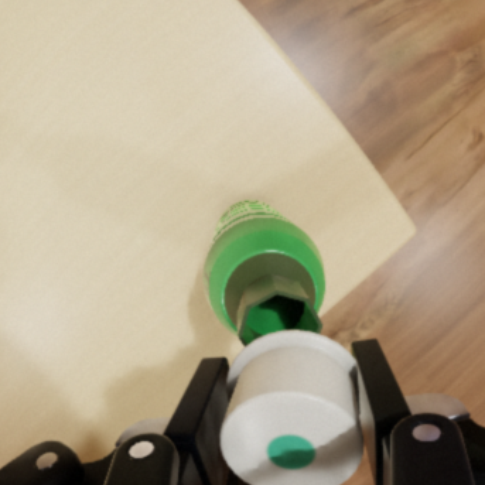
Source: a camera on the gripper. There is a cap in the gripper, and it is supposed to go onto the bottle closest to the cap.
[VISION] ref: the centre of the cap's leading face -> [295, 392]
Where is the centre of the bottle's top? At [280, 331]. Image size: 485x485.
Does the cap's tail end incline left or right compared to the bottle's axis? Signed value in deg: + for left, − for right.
11.9
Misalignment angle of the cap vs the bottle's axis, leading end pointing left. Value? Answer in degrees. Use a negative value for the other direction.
-11.9
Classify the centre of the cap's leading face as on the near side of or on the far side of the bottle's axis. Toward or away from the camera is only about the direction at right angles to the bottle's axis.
far side
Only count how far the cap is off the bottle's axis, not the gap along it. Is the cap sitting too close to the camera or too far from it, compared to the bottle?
Too far
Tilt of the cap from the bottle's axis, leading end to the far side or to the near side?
far side
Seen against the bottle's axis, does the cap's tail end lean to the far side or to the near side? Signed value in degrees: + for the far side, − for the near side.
-3.7
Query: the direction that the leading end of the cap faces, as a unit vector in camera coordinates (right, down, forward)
[0.01, -0.22, 0.98]
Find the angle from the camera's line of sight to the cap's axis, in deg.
33.5
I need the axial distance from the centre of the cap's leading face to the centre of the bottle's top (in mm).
33.8
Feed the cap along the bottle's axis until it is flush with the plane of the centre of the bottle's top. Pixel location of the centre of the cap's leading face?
[279, 337]
